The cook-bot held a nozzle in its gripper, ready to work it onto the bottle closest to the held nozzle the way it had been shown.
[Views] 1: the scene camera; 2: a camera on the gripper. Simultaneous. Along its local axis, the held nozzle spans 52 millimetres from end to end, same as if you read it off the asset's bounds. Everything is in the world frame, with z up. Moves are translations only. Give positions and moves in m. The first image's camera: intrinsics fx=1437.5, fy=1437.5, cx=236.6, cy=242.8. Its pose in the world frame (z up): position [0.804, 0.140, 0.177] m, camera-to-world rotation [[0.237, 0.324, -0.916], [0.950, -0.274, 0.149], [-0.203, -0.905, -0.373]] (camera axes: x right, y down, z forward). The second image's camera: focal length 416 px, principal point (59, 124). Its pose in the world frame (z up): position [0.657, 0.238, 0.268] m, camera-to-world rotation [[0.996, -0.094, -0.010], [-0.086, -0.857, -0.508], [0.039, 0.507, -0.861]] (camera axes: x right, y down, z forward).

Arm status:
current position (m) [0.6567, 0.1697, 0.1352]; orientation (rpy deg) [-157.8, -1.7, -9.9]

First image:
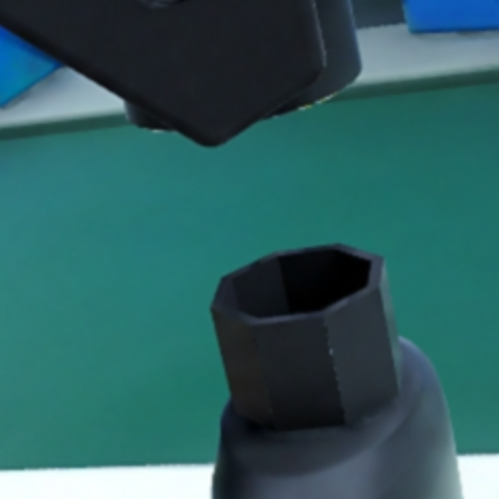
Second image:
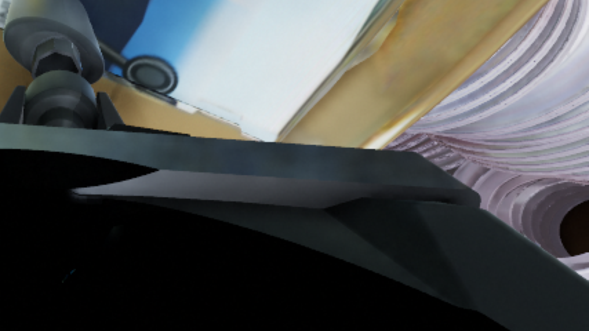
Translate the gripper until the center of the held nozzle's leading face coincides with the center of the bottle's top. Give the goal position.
[0.6565, 0.1712, 0.1117]

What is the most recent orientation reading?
[-157.8, -1.7, -9.9]
